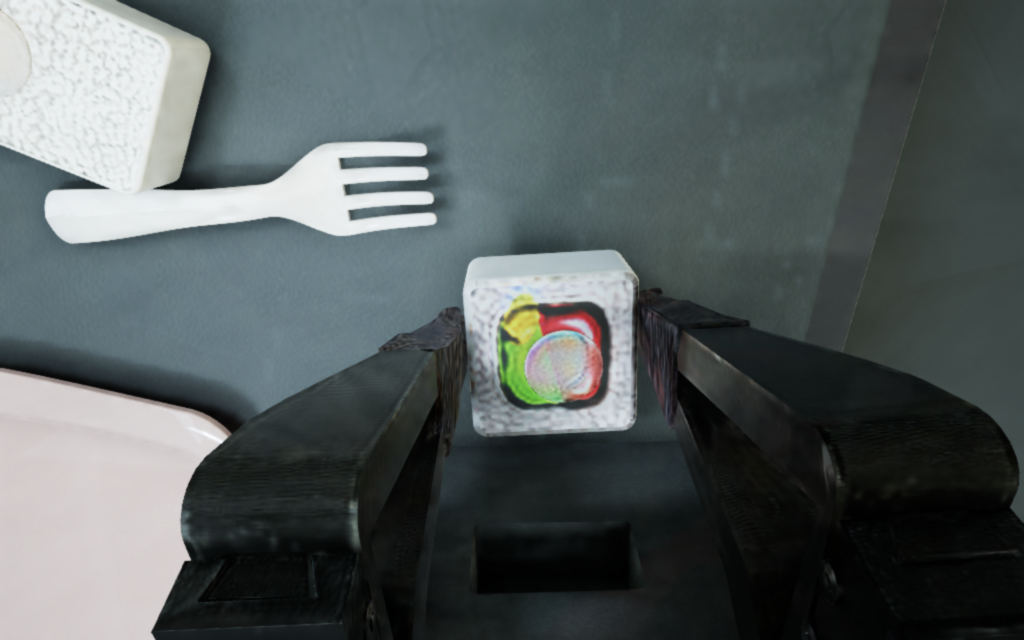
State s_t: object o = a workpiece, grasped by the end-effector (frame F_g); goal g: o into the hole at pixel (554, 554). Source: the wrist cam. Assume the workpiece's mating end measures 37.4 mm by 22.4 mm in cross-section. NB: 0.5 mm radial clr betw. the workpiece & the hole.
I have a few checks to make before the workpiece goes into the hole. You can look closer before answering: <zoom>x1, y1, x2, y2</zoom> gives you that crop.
<zoom>330, 150, 820, 640</zoom>
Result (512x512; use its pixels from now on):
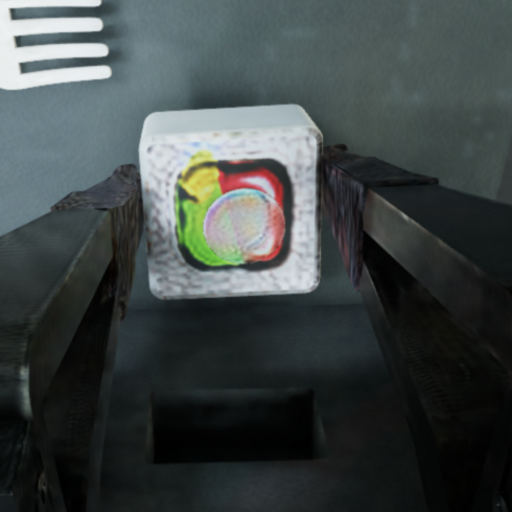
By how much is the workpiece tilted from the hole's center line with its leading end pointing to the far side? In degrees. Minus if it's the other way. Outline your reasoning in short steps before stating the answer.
If it were straight, the workpiece would be seen about 61° from end-on
It's seen about 64° from end-on
Its rear end leans 64 - 61 = 3° to the far side, so its leading end points to the near side
=> -3
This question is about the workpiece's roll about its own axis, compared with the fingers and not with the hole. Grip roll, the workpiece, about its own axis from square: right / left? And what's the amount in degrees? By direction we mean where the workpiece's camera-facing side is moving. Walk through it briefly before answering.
Across its leading end, its midline runs from (154, 281) to (310, 274)
Square in the fingers, that would run from (154, 280) to (310, 274)
So it's rolled about 1° right
=> 1° right
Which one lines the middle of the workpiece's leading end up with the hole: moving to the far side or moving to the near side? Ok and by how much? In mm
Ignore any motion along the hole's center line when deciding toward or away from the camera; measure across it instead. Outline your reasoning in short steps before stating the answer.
Leading end at (232, 277), hole at (234, 422)
Gap along the axis ≈ 26.3 mm
Pushed straight in, it lands at (233, 371)
Its miss has a component of 50.9 px to the far side
Scale that way ≈ 2.79 px/mm
Offset = 50.9 / 2.79 = 18.2 mm
=> 18.2 mm to the near side
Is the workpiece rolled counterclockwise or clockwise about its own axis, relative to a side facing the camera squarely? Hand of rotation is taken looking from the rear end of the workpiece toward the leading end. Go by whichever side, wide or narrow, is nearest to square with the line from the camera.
Counterclockwise
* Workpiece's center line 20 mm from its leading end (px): (230, 196)
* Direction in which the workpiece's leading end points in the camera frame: [0.04, 0.95, 0.31]
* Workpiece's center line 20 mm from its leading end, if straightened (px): (231, 198)
